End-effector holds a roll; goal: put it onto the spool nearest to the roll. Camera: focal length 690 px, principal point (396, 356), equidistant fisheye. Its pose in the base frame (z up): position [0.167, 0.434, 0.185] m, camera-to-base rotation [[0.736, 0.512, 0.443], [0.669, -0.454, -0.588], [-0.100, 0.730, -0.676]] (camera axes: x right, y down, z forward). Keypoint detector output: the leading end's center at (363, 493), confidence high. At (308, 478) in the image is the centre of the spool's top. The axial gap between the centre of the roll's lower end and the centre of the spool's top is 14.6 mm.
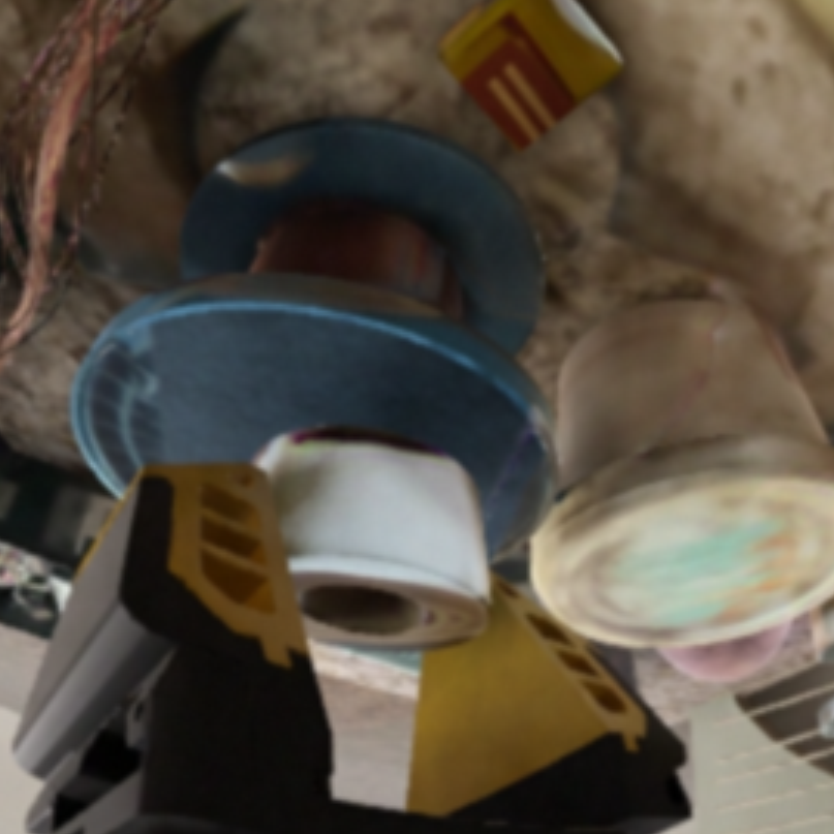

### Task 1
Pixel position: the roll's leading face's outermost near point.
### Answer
(380, 426)
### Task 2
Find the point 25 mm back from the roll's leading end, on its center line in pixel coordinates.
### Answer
(347, 593)
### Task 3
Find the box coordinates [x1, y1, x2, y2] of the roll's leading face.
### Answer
[249, 422, 480, 547]
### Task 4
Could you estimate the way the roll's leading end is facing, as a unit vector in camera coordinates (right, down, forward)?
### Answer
[0.11, -0.73, 0.68]
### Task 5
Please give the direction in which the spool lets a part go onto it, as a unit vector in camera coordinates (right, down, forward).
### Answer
[0.10, -0.73, 0.68]
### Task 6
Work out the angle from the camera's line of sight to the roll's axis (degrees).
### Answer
59°
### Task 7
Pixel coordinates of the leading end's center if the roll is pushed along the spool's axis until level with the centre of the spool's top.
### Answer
(371, 442)
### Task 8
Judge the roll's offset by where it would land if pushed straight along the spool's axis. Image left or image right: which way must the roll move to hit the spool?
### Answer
Image left
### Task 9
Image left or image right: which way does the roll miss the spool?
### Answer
Image right
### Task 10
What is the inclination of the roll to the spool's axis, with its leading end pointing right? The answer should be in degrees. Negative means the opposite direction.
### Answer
0
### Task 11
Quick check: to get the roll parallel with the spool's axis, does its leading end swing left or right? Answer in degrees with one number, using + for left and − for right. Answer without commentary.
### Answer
0
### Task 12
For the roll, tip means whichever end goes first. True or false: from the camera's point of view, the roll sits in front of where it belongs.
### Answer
True
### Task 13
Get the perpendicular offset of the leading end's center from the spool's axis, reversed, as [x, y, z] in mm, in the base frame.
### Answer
[-0.1, -25.9, 0.0]
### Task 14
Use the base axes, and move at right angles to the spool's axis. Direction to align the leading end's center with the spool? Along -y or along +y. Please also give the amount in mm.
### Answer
-y, 26 mm
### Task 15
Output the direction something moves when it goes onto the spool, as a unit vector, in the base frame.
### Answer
[0.00, 0.00, -1.00]
